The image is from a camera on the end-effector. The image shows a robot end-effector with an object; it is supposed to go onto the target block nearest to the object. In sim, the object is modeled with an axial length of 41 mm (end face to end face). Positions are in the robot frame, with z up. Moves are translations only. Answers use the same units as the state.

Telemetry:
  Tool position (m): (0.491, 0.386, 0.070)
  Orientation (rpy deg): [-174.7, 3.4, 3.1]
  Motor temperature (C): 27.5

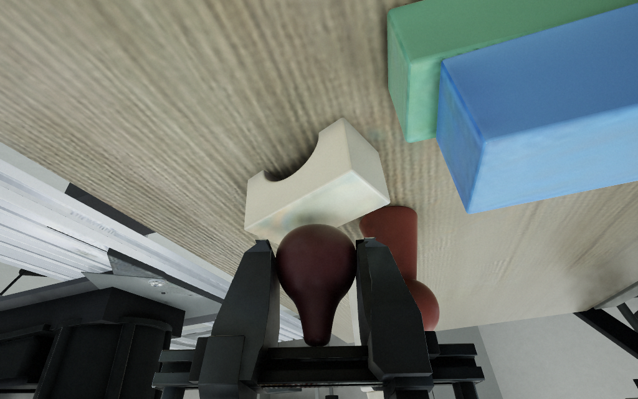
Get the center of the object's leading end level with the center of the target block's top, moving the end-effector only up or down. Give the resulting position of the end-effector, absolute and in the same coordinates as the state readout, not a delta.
(0.491, 0.386, 0.059)
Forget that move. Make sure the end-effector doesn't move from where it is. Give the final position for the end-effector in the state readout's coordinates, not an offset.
(0.491, 0.386, 0.070)
